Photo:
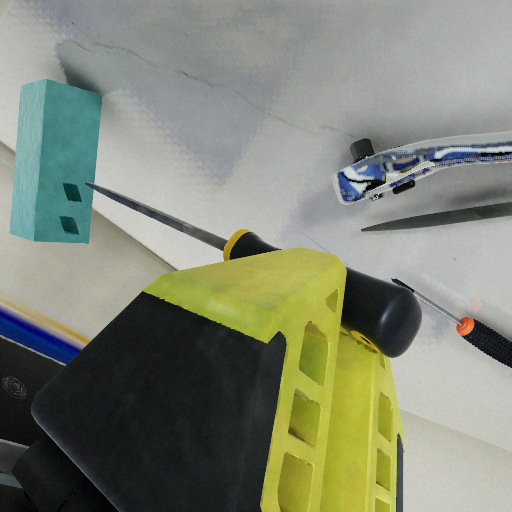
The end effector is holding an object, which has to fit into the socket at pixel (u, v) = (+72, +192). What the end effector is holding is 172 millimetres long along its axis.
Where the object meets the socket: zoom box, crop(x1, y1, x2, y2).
crop(20, 130, 140, 250)
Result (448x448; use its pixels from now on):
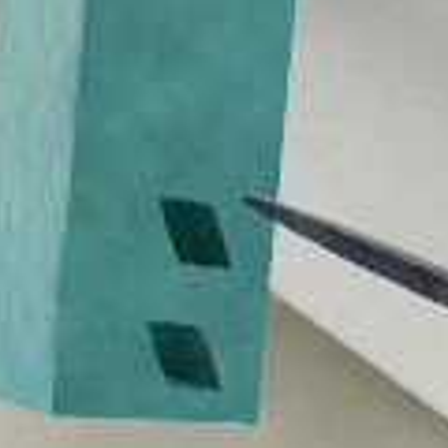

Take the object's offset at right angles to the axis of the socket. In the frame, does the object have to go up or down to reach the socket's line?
It has to go down in the frame.

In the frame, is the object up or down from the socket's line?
It's up from the line in the frame.

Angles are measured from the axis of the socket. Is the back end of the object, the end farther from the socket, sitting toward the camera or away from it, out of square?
Toward the camera

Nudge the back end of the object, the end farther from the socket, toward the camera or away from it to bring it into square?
Away from it

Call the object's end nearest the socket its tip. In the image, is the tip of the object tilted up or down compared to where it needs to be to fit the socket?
up

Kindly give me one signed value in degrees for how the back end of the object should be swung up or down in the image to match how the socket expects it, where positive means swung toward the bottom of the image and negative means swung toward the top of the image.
-9°

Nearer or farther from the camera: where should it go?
farther

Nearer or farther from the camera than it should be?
nearer
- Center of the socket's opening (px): [195, 233]
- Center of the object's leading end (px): [246, 197]
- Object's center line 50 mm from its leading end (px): [439, 285]
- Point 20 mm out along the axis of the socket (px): [262, 242]
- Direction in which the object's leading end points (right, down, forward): [-0.67, -0.30, 0.68]
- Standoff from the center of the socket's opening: 25 mm
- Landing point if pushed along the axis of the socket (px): [163, 189]
